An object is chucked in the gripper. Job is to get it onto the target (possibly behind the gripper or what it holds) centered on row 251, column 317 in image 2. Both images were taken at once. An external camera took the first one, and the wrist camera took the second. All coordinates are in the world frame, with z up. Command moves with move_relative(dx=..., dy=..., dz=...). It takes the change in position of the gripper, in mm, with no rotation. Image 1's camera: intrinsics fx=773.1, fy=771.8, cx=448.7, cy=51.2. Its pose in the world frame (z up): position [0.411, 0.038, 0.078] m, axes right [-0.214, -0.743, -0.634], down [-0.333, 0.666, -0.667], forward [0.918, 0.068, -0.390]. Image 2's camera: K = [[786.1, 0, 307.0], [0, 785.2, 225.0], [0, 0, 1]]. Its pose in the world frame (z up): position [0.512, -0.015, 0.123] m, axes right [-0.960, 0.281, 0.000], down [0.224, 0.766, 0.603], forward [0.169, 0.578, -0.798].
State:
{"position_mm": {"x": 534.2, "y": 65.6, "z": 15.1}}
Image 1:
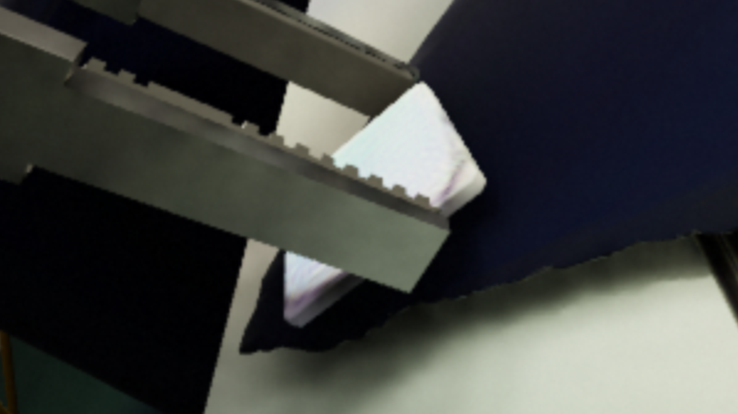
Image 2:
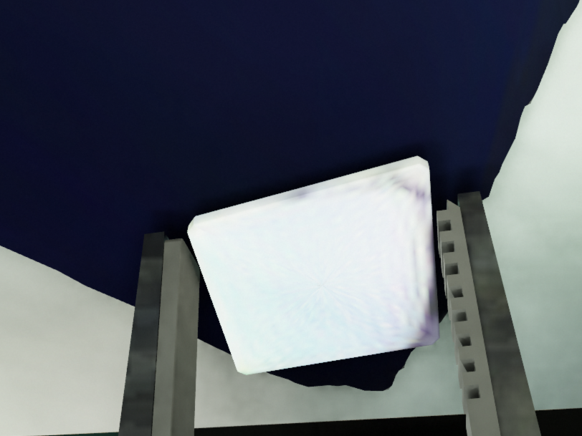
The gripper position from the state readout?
{"x": 534.2, "y": 65.6, "z": 15.1}
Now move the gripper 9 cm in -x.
move_relative(dx=-90.0, dy=0.0, dz=0.0)
